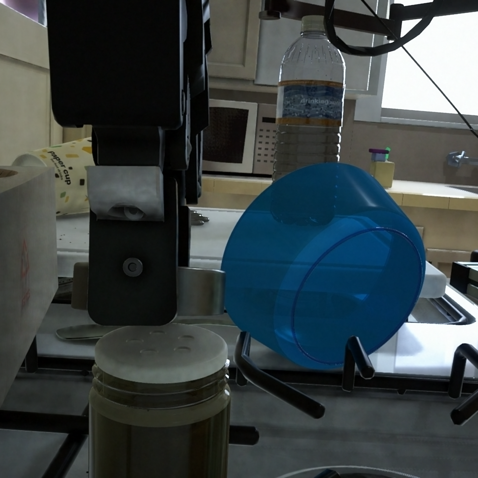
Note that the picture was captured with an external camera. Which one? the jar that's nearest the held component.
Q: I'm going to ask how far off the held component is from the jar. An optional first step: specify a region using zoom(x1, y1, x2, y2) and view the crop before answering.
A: zoom(0, 170, 280, 450)
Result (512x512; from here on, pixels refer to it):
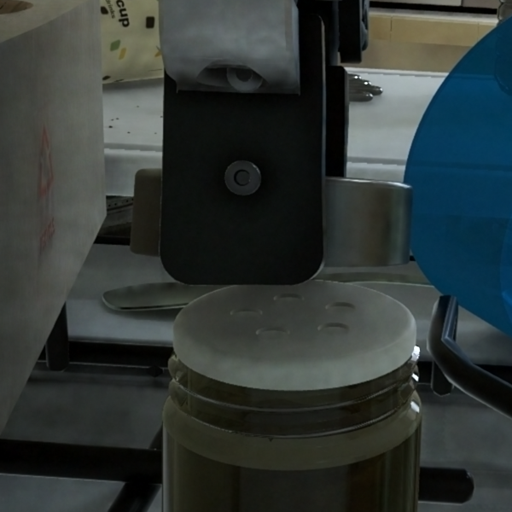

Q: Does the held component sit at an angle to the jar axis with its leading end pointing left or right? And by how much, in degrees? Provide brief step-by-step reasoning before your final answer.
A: Leading end at (272, 257)
10 mm back along its center line: (276, 196)
If it were straight, that would be at (273, 197)
The difference has a component of 2.3 px right
At about 6.25 px/mm, that's 2.3 / 6.25 = 0.4 mm
Its upper end leans asin(0.4 / 10) = 2° that way, so its leading end points left
=> 2° left

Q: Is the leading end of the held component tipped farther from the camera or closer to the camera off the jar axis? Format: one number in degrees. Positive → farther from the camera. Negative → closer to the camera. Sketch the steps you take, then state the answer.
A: If it were straight, the held component would be seen about 72° from end-on
It's seen about 87° from end-on
Its upper end leans 87 - 72 = 15° farther from the camera, so its leading end points closer to the camera
=> -15
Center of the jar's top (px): (296, 315)
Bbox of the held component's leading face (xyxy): [130, 249, 408, 267]
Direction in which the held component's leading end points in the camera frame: [-0.05, 1.00, -0.08]
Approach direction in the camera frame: [-0.05, 0.98, 0.18]
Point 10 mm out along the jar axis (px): (298, 256)
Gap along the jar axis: 9.7 mm
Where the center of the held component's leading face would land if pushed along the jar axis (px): (270, 314)
